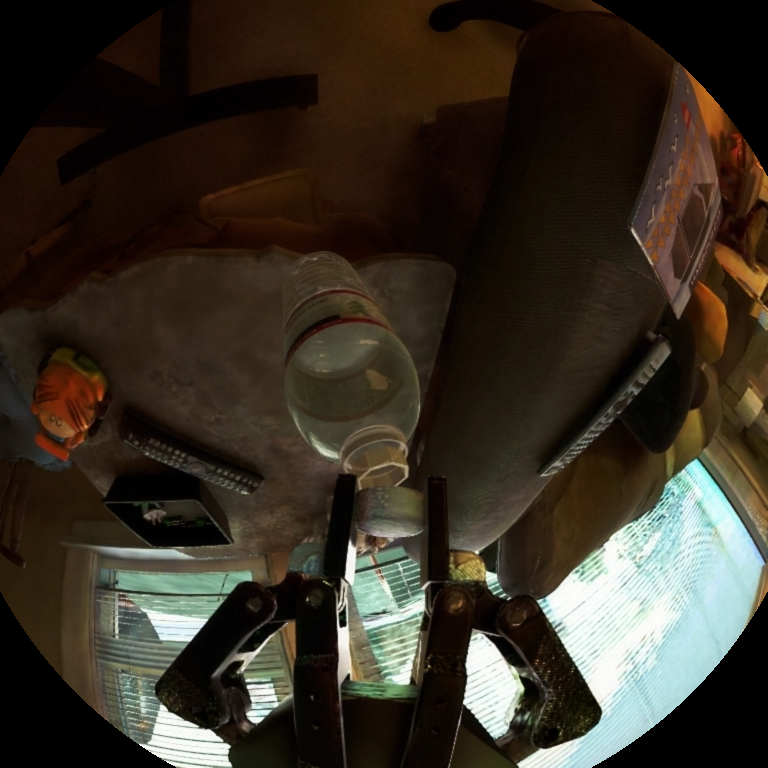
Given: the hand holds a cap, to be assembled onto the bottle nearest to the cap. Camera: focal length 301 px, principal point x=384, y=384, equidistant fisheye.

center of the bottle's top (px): x=383, y=479
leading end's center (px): x=390, y=500
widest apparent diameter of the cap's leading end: 75 px
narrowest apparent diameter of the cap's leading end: 28 px
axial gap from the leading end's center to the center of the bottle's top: 9.0 mm
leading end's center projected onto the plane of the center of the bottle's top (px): x=383, y=480

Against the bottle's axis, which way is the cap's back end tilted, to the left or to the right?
left

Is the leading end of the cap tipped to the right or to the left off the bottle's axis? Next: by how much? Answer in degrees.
right, 20°
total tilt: 20°
